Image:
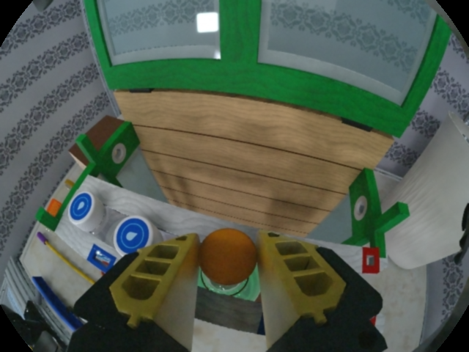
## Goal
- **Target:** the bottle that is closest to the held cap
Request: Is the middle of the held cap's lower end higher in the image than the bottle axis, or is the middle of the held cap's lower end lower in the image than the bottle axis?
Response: Higher
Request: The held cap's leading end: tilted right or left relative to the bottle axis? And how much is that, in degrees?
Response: 1 degree left
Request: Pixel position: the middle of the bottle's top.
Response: (223, 271)
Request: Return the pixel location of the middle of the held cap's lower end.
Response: (227, 258)
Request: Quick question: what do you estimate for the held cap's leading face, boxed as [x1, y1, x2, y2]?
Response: [200, 233, 255, 285]
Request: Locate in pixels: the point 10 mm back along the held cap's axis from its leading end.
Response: (227, 256)
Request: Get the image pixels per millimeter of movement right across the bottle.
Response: 1.8
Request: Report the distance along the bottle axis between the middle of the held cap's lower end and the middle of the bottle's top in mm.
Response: Hard to tell from nearly end-on: probably 0 to 7 mm. A side view would settle it.
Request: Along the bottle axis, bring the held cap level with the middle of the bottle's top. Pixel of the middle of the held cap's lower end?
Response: (228, 259)
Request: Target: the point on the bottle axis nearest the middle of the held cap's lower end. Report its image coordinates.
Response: (223, 270)
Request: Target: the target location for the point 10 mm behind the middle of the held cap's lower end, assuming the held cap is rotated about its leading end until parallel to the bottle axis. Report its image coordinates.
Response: (227, 255)
